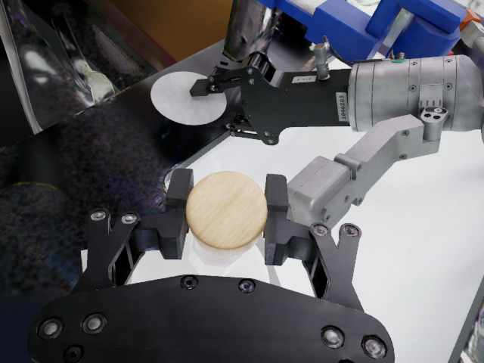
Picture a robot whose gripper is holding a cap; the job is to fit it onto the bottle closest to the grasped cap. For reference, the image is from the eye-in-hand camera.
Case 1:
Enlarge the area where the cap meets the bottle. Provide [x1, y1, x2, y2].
[130, 150, 280, 300]
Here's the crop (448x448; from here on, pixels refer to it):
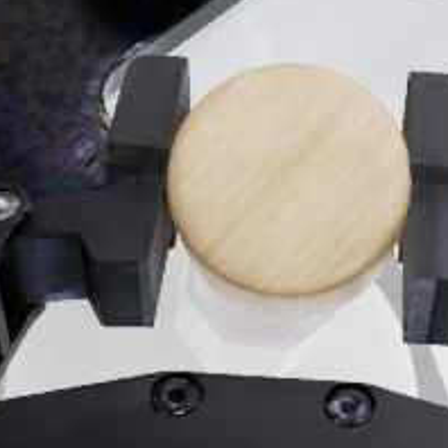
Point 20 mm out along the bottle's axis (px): (288, 211)
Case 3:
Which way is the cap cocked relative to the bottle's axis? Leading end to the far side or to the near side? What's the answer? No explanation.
Far side
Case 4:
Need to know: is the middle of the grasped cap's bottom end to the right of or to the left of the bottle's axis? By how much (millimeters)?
0 mm
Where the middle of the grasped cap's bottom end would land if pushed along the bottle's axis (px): (264, 276)
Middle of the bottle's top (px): (264, 274)
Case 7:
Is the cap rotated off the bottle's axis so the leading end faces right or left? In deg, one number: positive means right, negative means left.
+6
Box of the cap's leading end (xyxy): [179, 105, 401, 319]
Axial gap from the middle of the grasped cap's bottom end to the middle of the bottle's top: 21 mm
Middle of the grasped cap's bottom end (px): (290, 208)
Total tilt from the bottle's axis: 18°
